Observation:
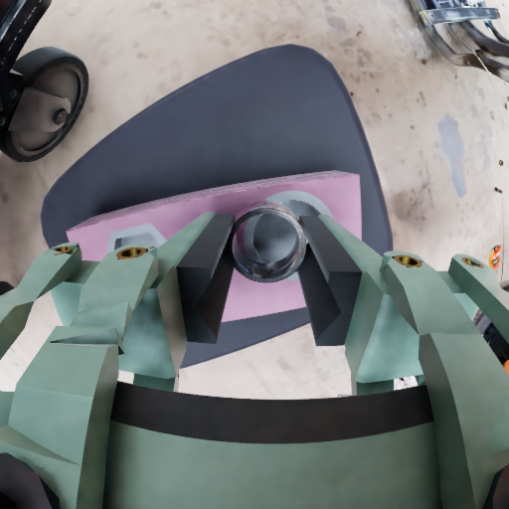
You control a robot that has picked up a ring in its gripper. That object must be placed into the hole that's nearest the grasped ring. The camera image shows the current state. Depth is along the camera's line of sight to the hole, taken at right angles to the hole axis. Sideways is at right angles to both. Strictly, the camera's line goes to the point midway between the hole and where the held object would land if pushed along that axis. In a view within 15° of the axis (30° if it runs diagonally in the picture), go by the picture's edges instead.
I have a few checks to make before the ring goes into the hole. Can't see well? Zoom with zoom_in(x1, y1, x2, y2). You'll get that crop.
zoom_in(160, 100, 370, 310)
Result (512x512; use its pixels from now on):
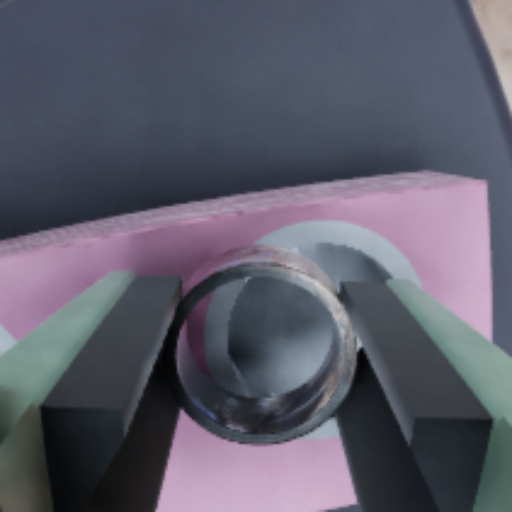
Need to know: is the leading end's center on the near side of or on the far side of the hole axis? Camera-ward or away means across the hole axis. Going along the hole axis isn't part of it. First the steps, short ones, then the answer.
Leading end at [259, 330], hole at [320, 336]
Gap along the axis ≈ 3.8 mm
Pushed straight in, it lands at [256, 323]
Its miss has a component of 43.8 px to the near side
Scale that way ≈ 5.28 px/mm
Offset = 43.8 / 5.28 = 8.3 mm
Answer: Near side
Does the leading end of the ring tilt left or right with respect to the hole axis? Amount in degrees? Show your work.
Leading end at [259, 330]
10 mm back along its center line: [260, 349]
If it were straight, that would be at [268, 349]
The difference has a component of 7.3 px left
At about 6.44 px/mm, that's 7.3 / 6.44 = 1.1 mm
Its back end leans asin(1.1 / 10) = 6° that way, so its leading end points right
Answer: Right, 6 degrees
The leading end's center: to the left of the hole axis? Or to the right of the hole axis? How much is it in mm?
Left, 8.6 mm
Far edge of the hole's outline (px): [361, 406]
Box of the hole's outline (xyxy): [227, 243, 407, 420]
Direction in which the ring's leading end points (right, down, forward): [0.04, -0.37, 0.93]
